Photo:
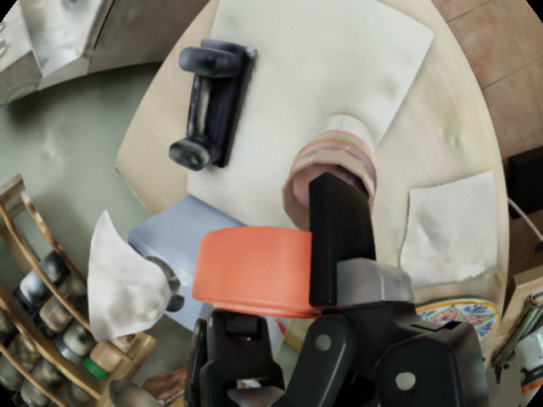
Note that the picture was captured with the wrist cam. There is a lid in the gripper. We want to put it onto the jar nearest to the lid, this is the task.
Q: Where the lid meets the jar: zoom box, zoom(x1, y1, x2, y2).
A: zoom(140, 100, 400, 360)
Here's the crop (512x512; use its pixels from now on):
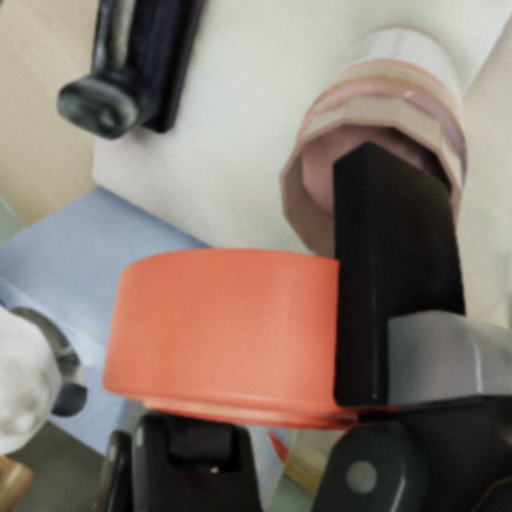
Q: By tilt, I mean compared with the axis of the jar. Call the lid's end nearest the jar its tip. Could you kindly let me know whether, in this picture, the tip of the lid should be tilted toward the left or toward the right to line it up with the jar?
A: The tip should be tilted toward the right.
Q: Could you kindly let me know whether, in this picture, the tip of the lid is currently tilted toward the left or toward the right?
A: The tip is tilted toward the left.
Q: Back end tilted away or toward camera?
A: away
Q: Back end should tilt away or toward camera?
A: toward
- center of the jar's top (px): (368, 204)
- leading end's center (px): (267, 309)
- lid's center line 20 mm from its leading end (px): (256, 416)
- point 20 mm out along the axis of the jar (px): (353, 253)
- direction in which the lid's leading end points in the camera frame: [0.10, -0.86, 0.50]
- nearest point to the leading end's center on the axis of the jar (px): (327, 333)
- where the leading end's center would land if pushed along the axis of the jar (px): (324, 188)
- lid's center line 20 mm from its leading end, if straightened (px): (223, 396)
